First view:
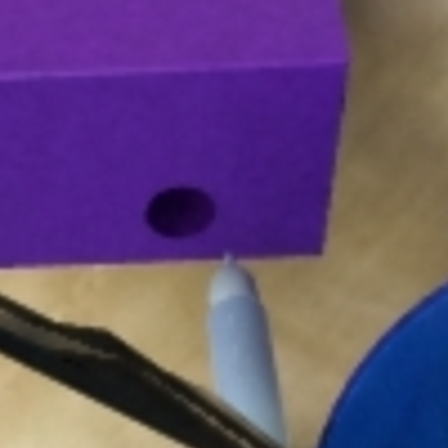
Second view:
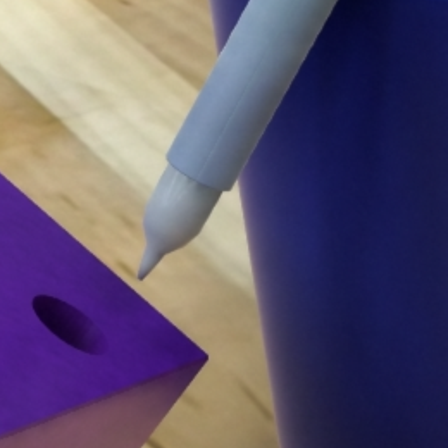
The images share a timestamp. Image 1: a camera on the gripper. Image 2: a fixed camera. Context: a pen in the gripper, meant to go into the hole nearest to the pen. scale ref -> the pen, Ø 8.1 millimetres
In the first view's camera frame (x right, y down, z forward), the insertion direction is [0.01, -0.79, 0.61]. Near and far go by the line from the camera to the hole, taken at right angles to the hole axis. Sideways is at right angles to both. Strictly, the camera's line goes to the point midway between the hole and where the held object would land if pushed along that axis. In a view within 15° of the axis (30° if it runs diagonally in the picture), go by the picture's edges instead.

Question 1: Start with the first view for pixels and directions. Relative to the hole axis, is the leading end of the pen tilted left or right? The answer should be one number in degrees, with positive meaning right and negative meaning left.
-1
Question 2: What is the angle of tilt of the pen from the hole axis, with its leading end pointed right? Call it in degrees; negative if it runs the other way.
-1
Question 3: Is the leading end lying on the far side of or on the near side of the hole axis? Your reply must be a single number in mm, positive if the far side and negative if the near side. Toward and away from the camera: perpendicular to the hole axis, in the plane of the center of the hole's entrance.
2.3
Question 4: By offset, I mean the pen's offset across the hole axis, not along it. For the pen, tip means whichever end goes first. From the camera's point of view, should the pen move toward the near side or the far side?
Toward the near side.
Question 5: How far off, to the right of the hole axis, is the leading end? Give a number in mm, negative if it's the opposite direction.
6.0
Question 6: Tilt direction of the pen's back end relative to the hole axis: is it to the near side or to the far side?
near side
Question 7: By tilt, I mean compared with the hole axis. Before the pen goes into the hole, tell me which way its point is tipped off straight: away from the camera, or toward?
Away
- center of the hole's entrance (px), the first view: [180, 212]
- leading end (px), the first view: [228, 254]
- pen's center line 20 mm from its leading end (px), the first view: [241, 348]
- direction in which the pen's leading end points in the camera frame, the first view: [0.02, -0.71, 0.71]
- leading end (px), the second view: [139, 279]
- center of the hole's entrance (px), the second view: [70, 324]
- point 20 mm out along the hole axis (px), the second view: [172, 184]
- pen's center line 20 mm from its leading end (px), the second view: [224, 124]
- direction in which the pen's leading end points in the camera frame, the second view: [-0.42, 0.83, 0.36]
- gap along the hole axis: 7.0 mm
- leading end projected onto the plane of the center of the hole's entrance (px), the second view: [105, 326]
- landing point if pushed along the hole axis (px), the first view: [224, 219]
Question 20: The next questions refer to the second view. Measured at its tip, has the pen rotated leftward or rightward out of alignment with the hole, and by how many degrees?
Rightward, 7°
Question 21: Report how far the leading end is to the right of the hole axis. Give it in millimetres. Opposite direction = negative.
3.2
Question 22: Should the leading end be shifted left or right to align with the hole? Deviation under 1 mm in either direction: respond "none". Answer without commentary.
left
